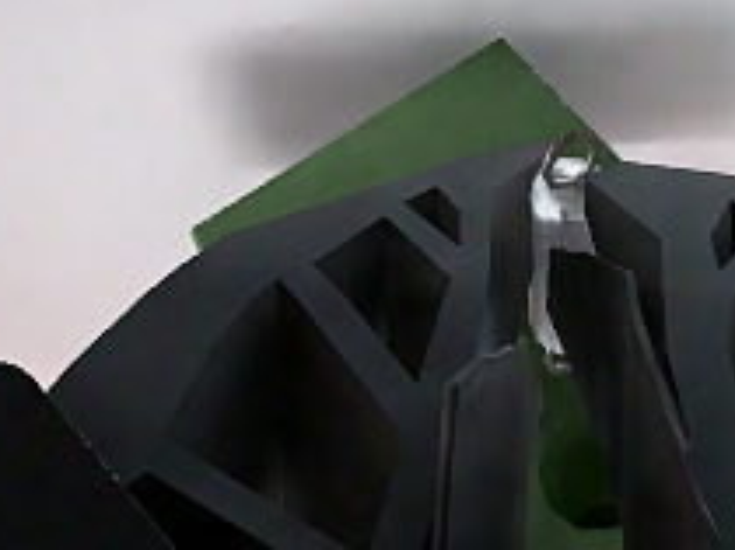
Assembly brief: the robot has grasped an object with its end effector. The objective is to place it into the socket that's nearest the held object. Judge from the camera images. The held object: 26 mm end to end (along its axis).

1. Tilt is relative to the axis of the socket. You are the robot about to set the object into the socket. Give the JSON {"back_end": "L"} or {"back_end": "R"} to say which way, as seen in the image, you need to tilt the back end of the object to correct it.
{"back_end": "L"}
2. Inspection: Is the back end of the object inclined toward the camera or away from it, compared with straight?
The back end is inclined 11° away from the camera.
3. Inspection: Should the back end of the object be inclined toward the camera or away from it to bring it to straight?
The back end should be inclined 11° toward the camera.
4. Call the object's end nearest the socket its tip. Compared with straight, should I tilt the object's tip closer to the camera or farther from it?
Farther from the camera.
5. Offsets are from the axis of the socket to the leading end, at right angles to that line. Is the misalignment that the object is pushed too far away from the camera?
Yes
